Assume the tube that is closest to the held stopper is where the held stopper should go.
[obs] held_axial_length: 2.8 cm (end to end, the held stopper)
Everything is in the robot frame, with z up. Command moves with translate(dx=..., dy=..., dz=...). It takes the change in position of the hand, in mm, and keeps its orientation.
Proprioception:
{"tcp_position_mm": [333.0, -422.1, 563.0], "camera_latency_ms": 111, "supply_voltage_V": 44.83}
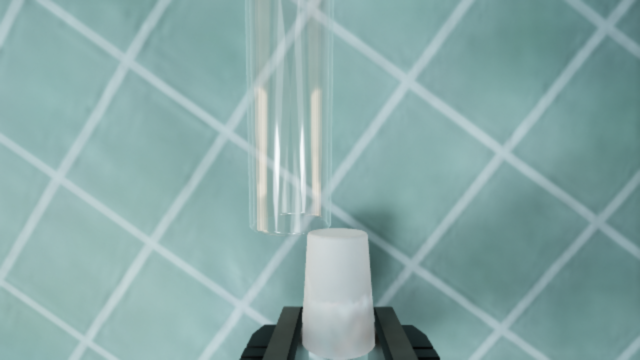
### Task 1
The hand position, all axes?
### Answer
[333.0, -422.1, 563.0]
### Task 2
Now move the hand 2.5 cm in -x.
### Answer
translate(dx=-25.0, dy=0.0, dz=0.0)
